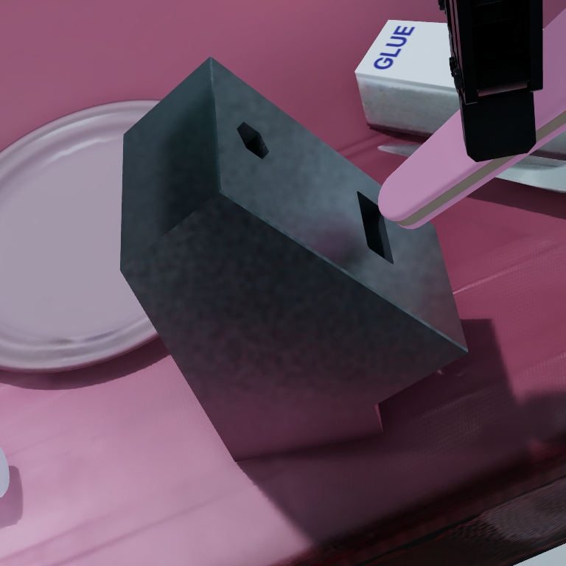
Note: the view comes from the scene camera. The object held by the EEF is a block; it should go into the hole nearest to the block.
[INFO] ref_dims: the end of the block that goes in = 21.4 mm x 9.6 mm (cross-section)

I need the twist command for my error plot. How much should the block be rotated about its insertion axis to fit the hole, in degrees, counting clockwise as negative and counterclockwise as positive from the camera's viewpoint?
-5°
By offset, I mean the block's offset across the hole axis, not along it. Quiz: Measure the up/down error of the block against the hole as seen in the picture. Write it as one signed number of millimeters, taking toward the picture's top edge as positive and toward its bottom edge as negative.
+1.0 mm
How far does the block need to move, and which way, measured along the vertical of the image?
1.0 mm toward the bottom
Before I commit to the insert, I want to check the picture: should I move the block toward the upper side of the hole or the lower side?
Move it toward the lower side in the picture.
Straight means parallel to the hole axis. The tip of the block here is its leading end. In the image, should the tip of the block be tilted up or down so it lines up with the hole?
up
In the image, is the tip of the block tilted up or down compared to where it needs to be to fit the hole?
down
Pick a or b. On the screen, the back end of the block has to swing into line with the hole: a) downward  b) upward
a
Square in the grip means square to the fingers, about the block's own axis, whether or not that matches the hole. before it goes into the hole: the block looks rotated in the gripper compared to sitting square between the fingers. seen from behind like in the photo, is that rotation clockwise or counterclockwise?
counterclockwise
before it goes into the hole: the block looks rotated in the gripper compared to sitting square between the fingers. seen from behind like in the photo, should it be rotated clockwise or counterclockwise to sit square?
clockwise
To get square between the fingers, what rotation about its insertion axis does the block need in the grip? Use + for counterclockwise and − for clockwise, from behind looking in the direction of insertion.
-17°
